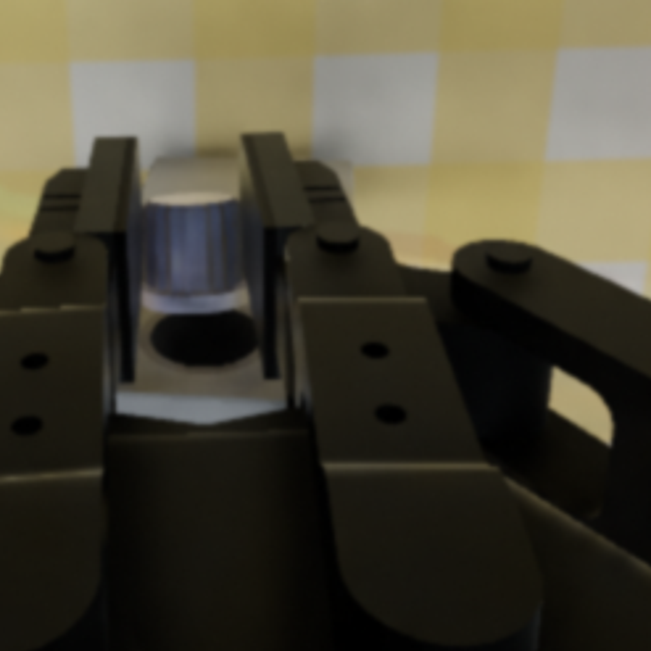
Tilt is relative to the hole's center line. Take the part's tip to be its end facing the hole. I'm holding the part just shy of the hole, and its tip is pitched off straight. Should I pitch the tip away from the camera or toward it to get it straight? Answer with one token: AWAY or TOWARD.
AWAY
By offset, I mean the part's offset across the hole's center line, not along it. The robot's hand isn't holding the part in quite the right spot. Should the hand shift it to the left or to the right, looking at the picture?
It should shift it to the right.
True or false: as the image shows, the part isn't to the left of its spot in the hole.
False
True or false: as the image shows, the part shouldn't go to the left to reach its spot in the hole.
True
